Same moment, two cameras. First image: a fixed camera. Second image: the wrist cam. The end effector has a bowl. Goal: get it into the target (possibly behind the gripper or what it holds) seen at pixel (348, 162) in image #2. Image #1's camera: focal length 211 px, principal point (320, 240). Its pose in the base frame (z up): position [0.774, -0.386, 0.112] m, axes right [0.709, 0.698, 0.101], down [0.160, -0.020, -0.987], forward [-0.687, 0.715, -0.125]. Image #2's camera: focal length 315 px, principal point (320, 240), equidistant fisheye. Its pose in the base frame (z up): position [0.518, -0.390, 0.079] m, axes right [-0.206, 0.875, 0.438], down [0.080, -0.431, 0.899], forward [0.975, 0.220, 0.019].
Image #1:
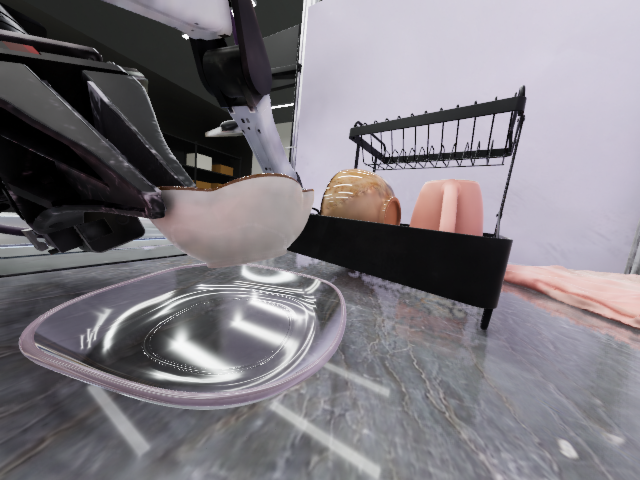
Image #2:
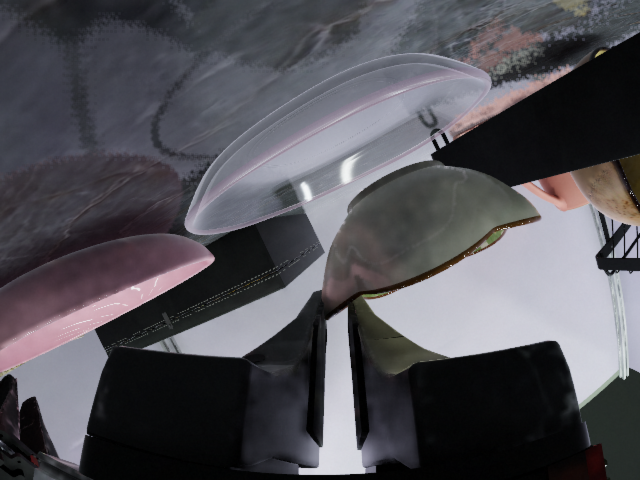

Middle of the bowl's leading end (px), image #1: (249, 259)
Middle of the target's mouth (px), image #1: (230, 296)
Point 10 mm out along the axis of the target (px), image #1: (231, 280)
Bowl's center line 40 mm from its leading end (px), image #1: (239, 200)
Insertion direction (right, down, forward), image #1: [-0.10, 0.99, 0.13]
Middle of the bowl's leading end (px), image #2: (396, 189)
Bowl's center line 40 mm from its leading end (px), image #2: (434, 268)
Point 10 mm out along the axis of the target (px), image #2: (358, 181)
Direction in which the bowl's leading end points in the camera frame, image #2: [-0.37, -0.90, 0.24]
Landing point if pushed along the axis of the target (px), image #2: (375, 149)
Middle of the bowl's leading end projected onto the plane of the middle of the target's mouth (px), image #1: (247, 289)

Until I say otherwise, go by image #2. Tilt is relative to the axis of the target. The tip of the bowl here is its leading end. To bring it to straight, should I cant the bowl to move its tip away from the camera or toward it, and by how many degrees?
Tip toward the camera, 15°
